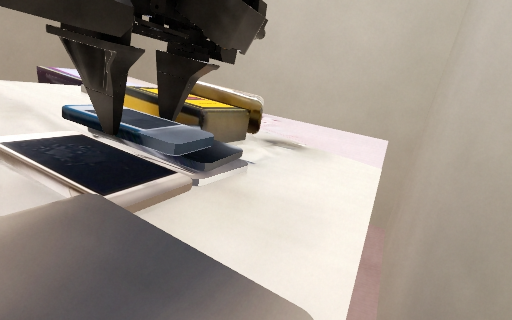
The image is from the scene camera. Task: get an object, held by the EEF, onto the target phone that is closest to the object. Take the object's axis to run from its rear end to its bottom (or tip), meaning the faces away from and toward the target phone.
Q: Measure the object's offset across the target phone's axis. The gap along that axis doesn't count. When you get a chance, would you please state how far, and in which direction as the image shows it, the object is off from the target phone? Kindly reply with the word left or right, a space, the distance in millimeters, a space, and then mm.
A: left 26 mm

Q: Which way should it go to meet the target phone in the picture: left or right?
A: Right

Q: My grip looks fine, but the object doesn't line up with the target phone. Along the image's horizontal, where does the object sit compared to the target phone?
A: To the left of it.

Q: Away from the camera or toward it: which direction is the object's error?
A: Toward the camera.

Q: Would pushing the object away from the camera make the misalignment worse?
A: No
